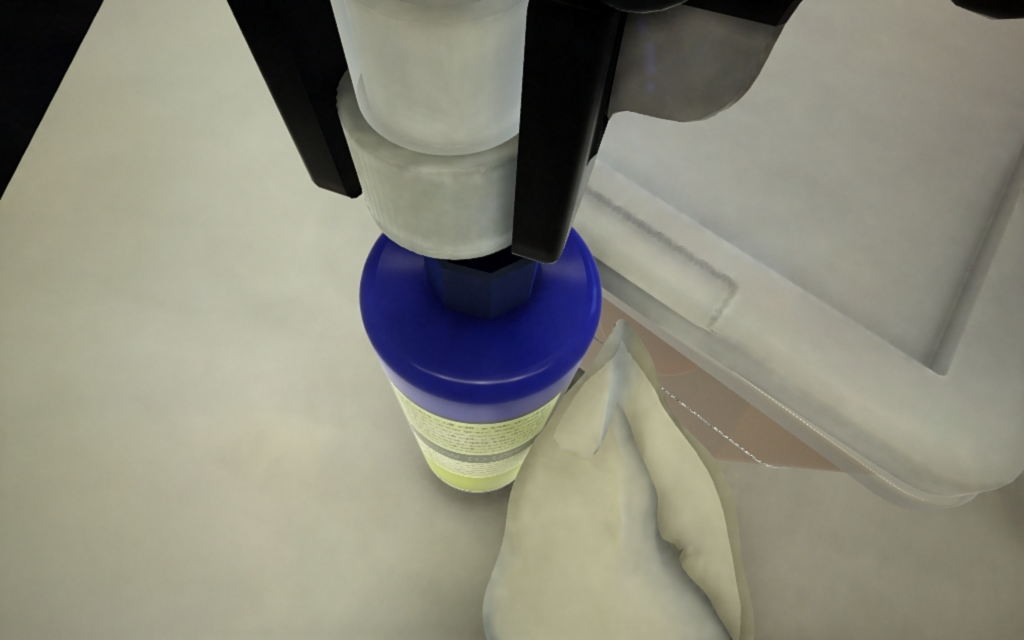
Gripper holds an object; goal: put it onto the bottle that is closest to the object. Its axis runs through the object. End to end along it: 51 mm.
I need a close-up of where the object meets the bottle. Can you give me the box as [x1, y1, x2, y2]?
[250, 0, 640, 390]
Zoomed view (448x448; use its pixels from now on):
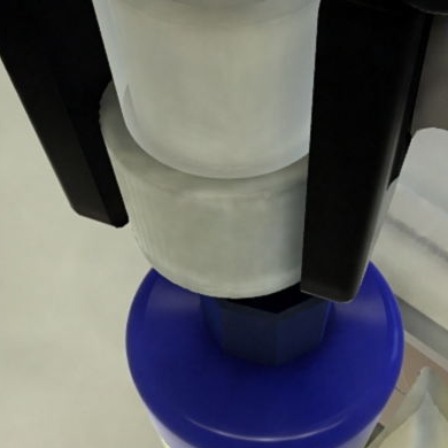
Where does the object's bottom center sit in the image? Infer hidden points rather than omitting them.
(237, 211)
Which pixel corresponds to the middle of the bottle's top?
(268, 259)
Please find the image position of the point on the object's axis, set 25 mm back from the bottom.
(223, 29)
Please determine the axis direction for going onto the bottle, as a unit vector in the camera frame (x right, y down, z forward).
[-0.06, 0.44, 0.90]
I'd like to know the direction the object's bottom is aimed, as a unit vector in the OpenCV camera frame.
[-0.05, 0.44, 0.90]
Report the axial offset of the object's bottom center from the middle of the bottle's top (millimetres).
10.2 mm
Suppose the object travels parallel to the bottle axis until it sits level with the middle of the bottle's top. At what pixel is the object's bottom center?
(239, 258)
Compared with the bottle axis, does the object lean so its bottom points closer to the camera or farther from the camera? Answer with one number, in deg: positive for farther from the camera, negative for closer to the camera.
-0.2
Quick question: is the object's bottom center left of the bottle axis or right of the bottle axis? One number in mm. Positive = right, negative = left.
-4.4
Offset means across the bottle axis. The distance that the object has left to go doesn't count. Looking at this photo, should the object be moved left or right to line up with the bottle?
It should be moved right.
